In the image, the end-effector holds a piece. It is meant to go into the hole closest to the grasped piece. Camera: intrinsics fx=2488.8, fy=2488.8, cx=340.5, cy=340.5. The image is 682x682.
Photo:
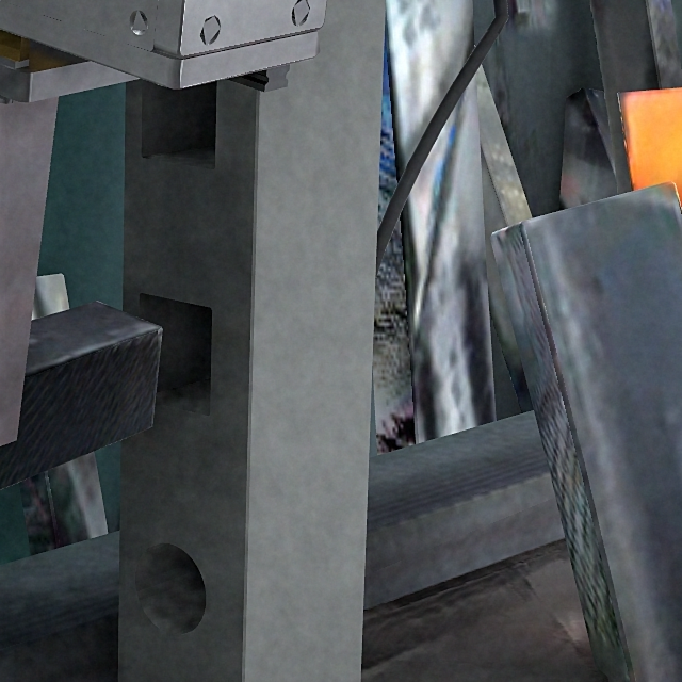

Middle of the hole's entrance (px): x=174, y=354
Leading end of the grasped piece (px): x=126, y=363
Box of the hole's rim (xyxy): [137, 292, 212, 416]
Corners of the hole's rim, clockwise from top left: x=139, y=292, x=212, y=307, x=210, y=416, x=137, y=398
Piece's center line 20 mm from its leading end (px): x=69, y=383
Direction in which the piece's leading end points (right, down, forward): [0.61, -0.23, 0.76]
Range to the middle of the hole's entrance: 62.2 cm
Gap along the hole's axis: 18 mm
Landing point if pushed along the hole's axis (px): x=174, y=351

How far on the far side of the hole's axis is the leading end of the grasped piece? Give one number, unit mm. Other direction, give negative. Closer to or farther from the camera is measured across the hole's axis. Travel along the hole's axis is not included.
0

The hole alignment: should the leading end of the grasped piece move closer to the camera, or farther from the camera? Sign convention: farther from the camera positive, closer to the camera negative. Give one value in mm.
0

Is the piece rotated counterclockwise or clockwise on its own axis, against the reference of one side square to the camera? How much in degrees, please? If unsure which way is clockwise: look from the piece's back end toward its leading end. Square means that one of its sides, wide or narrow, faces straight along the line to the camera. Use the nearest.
34 degrees clockwise

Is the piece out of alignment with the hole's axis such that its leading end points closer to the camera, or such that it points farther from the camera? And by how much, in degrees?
1 degree closer

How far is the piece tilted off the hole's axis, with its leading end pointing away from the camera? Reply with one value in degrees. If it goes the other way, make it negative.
-1

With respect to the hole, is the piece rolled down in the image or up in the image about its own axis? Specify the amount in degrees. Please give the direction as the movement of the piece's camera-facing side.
10 degrees down

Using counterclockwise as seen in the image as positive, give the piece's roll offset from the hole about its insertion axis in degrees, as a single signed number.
-10

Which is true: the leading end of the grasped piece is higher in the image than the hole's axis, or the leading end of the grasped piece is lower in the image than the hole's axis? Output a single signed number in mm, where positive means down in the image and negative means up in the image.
-1

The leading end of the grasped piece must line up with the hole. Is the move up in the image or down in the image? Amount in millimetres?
1 mm down
